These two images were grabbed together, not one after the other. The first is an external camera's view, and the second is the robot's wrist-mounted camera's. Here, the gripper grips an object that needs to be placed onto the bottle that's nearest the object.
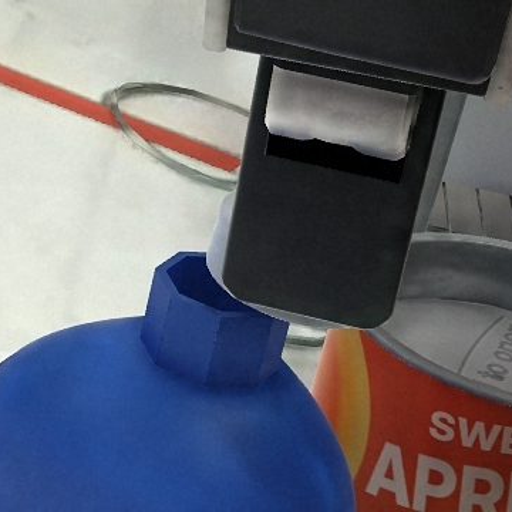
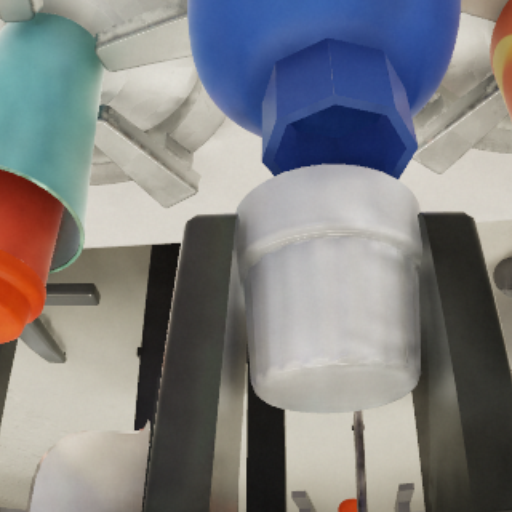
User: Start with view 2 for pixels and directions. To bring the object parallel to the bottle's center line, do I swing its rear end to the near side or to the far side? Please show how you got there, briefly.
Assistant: If it were straight, the object would be seen about 53° from end-on
It's seen about 56° from end-on
Its rear end leans 56 - 53 = 3° to the far side, so its leading end points to the near side
Final answer: Near side

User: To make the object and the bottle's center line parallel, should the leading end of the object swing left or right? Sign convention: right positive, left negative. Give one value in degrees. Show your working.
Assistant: Leading end at (327,221)
20 mm back along its center line: (334,363)
If it were straight, that would be at (336,360)
The difference has a component of 2.8 px left
At about 8.69 px/mm, that's 2.8 / 8.69 = 0.3 mm
Its rear end leans asin(0.3 / 20) = 1° that way, so its leading end points right
Final answer: -1

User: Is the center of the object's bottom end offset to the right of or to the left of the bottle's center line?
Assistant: Left

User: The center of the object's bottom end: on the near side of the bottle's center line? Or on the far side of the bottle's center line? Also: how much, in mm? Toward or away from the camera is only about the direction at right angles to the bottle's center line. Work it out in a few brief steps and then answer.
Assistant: View 2: leading end at (327,221), bottle at (340,154)
View 1: leading end at (293,282), bottle at (226,283)
Let g be the gap along the axis, d the offset away from view 2's camera, and s the offset to the right in view 2
s ≈ -2.5 mm
In view 2 it looks 8.5 mm out along the axis: 0.73 g + 0.68 d + 0.01 s = 8.5
In view 1 it looks 8.7 mm across the axis (right is positive): 1.0 d - 0.04 s = 8.7
Solving: g = 3.7 mm, d = 8.6 mm
Final answer: 8.6 mm to the far side
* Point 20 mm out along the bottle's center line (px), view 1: (258,152)
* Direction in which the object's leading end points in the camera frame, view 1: [-0.21, 0.87, 0.44]
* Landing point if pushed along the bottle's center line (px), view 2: (325,199)
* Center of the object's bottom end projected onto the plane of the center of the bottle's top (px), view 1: (286,305)
